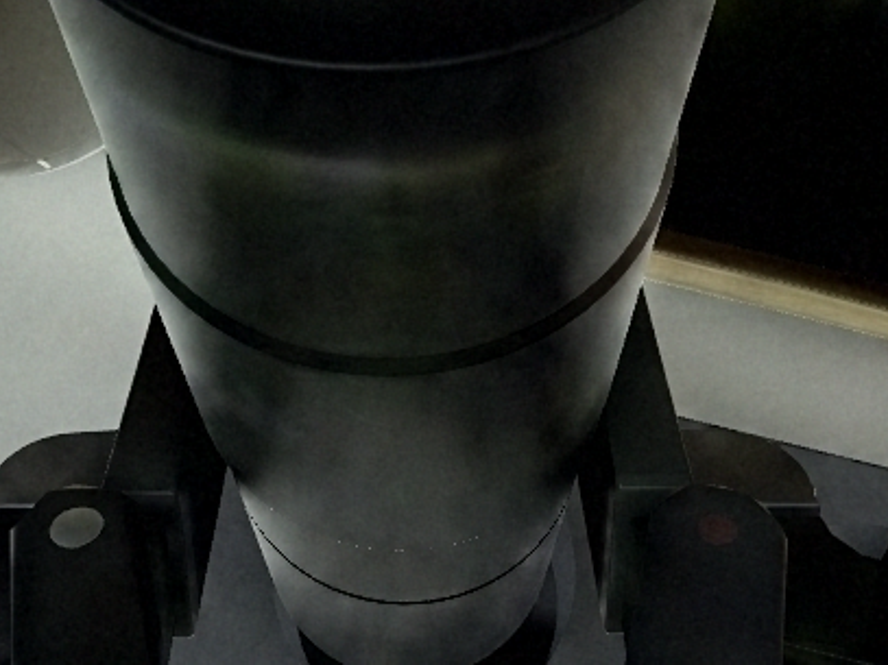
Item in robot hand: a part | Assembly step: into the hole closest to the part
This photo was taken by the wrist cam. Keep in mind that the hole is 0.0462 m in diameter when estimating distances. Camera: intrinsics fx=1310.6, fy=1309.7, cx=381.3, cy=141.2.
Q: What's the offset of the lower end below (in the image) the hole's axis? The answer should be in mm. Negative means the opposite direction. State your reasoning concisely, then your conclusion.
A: Lower end at (408, 531), hole at (422, 563)
Gap along the axis ≈ 3.1 mm
Pushed straight in, it lands at (408, 535)
Its miss has a component of 28.4 px toward the top of the picture
Scale that way ≈ 6.73 px/mm
Offset = 28.4 / 6.73 = 4.2 mm
=> -4.2
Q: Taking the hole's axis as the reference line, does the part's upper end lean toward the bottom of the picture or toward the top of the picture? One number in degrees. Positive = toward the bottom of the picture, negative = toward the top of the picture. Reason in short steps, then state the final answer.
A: Lower end at (408, 531)
50 mm back along its center line: (404, 411)
If it were straight, that would be at (397, 450)
The difference has a component of 39.7 px toward the top of the picture
At about 8.33 px/mm, that's 39.7 / 8.33 = 4.8 mm
Its upper end leans asin(4.8 / 50) = 6° that way, so its lower end points toward the bottom of the picture
=> -6
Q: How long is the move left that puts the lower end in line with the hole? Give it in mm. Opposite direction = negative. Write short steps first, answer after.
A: Lower end at (408, 531), hole at (422, 563)
Gap along the axis ≈ 3.1 mm
Pushed straight in, it lands at (408, 535)
Its miss has a component of 13.6 px left
Scale that way ≈ 6.53 px/mm
Offset = 13.6 / 6.53 = 2.1 mm
=> -2.1
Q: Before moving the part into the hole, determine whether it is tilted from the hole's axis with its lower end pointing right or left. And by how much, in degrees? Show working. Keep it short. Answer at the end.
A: Lower end at (408, 531)
50 mm back along its center line: (404, 411)
If it were straight, that would be at (397, 450)
The difference has a component of 7.1 px right
At about 8.41 px/mm, that's 7.1 / 8.41 = 0.8 mm
Its upper end leans asin(0.8 / 50) = 1° that way, so its lower end points left
=> Left, 1°
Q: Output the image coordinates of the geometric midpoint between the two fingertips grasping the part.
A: (402, 323)
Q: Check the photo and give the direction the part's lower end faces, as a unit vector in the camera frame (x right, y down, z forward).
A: [0.03, 0.54, 0.84]
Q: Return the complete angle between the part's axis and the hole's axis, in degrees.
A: 6°
